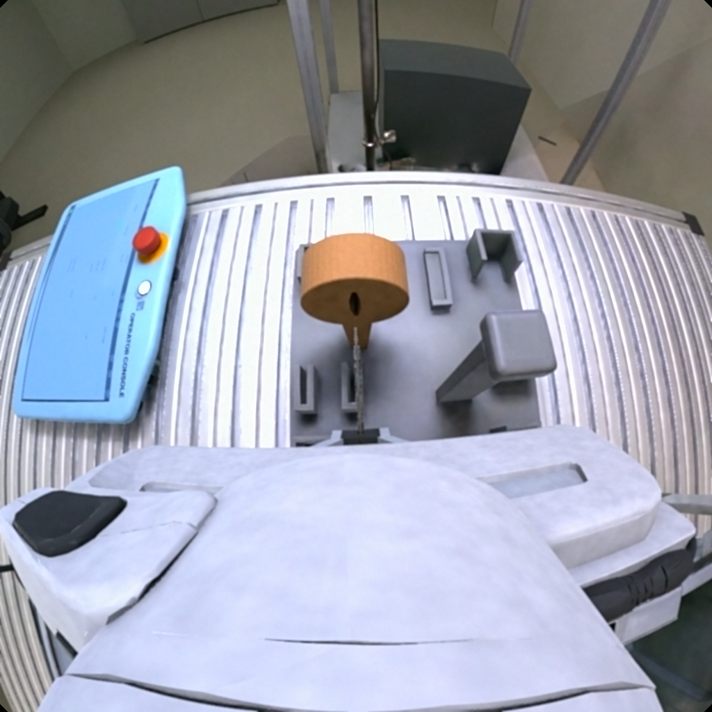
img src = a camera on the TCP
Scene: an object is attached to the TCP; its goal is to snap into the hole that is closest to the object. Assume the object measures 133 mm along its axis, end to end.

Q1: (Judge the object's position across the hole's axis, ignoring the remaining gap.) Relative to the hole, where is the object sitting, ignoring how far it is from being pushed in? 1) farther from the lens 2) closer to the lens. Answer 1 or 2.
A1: 1
